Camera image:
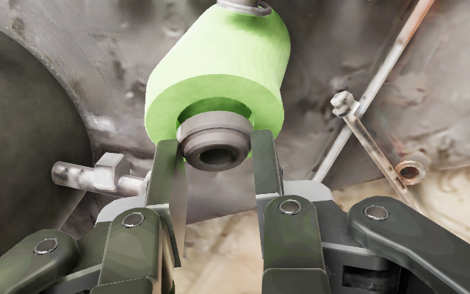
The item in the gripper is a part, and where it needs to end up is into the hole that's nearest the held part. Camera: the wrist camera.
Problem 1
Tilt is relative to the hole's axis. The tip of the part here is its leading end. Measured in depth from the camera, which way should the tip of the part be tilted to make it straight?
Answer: Away from the camera
